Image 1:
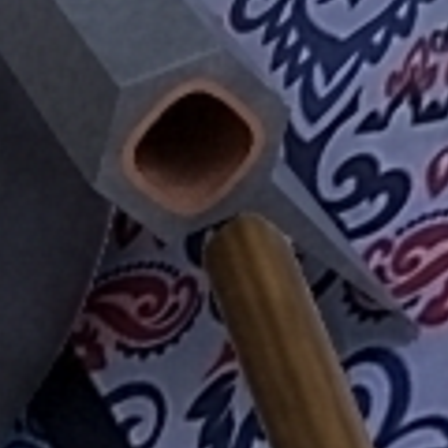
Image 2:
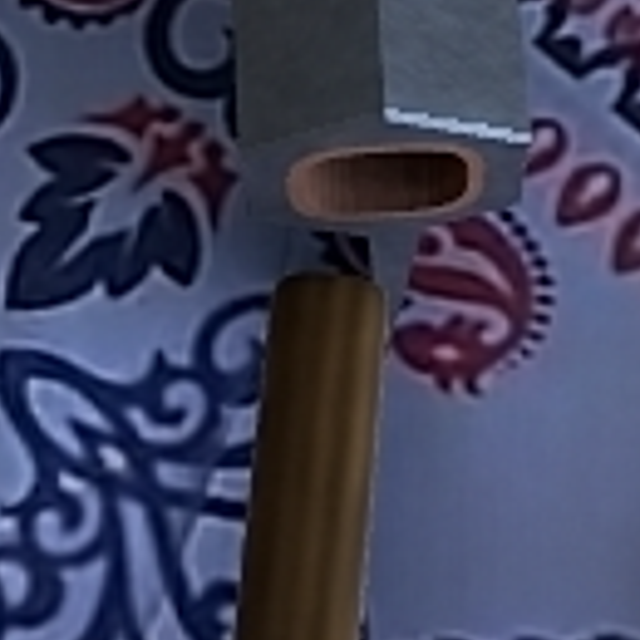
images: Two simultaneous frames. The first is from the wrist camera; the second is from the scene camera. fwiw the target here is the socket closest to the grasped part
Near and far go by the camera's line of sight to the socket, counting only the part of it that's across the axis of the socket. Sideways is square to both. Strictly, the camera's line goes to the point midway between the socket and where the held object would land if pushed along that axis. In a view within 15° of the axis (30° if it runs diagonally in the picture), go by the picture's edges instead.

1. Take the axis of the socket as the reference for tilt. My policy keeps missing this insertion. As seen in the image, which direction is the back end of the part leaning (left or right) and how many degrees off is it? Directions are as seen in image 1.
Left, 9 degrees
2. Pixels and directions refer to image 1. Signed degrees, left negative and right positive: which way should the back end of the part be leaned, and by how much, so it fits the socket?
+9°
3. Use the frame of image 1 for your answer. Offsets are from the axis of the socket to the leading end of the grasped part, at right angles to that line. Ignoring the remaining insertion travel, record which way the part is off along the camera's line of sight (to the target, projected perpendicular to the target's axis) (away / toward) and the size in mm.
Away, 9.0 mm
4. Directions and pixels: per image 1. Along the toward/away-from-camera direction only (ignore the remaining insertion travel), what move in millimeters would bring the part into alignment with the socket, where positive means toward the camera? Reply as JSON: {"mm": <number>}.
{"mm": 9.0}
